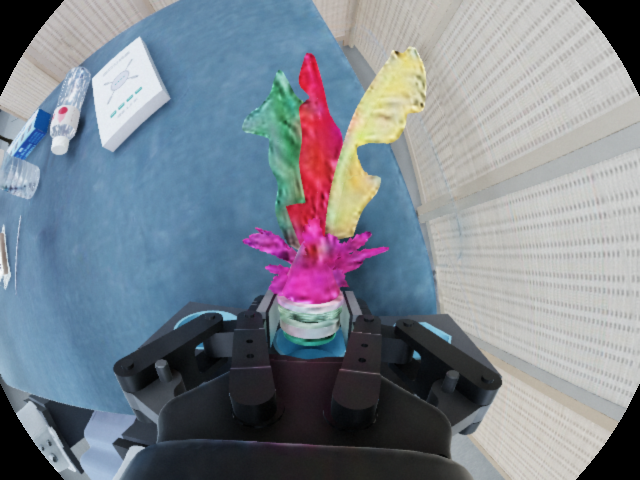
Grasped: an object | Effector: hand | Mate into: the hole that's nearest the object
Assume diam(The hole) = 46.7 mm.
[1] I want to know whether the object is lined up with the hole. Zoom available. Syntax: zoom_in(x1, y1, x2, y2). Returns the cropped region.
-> zoom_in(110, 50, 450, 390)
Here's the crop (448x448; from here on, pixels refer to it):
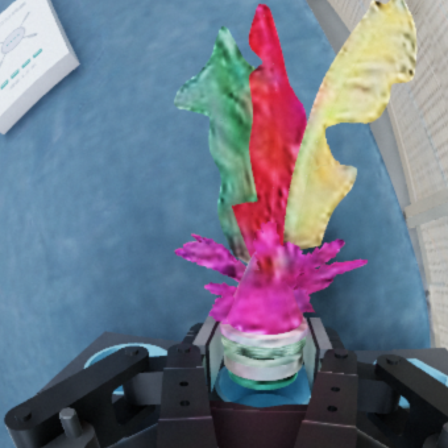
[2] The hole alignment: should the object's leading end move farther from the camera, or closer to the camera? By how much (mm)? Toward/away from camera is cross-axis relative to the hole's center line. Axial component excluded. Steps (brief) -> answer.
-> Leading end at (262, 371), hole at (266, 381)
Gap along the axis ≈ 3.4 mm
Pushed straight in, it lands at (262, 377)
Its miss has a component of 3.9 px farther from the camera
Scale that way ≈ 1.13 px/mm
Offset = 3.9 / 1.13 = 3.5 mm
Answer: 3.5 mm closer
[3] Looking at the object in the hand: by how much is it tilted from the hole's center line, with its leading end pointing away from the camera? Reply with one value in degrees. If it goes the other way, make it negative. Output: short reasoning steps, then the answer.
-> Leading end at (262, 371)
50 mm back along its center line: (265, 274)
If it were straight, that would be at (265, 276)
The difference has a component of 2.2 px farther from the camera
At about 0.63 px/mm, that's 2.2 / 0.63 = 3.5 mm
Its back end leans asin(3.5 / 50) = 4° that way, so its leading end points closer to the camera
Answer: -4
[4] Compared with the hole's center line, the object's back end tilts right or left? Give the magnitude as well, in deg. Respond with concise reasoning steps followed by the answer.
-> Leading end at (262, 371)
50 mm back along its center line: (265, 274)
If it were straight, that would be at (265, 276)
The difference has a component of 0.3 px left
At about 2.24 px/mm, that's 0.3 / 2.24 = 0.1 mm
Its back end leans asin(0.1 / 50) = 0° that way
Answer: 0 degrees
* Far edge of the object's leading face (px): (263, 356)
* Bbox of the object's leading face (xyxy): [228, 356, 297, 390]
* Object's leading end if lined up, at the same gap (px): (266, 375)
